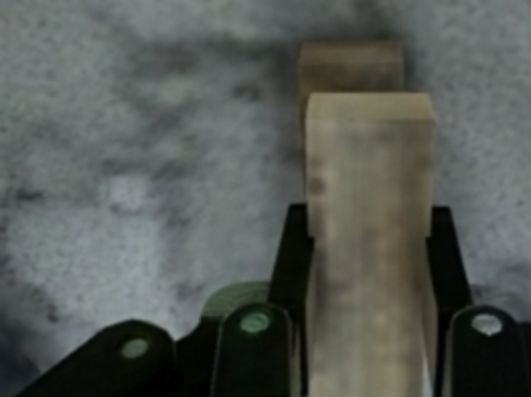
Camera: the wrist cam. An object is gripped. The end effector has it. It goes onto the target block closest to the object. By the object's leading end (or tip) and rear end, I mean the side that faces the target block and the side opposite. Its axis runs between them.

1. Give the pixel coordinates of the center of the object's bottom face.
[367, 243]
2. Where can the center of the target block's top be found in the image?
[353, 197]
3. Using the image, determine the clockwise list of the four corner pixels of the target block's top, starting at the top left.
[296, 62], [405, 61], [401, 311], [309, 311]
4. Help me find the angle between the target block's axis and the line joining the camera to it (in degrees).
34
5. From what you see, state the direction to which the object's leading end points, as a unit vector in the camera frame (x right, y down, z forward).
[0.01, -0.32, 0.95]
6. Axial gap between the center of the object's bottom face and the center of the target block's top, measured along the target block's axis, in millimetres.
19.6 mm
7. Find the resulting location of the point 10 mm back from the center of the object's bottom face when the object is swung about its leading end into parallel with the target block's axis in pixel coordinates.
[368, 272]
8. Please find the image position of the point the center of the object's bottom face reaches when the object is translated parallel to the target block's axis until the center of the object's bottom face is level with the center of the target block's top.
[367, 195]
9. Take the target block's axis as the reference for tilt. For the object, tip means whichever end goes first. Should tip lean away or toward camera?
toward
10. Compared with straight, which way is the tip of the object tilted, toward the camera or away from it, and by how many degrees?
Away from the camera, 4°
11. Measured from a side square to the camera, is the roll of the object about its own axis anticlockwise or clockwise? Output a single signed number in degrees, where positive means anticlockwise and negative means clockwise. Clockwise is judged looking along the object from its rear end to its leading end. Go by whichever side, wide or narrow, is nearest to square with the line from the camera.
-1
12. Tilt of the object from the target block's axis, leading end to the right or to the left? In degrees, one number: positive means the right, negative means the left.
0
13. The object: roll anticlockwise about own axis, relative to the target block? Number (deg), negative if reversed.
-1
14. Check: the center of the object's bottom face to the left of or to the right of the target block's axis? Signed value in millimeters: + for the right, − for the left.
3.6
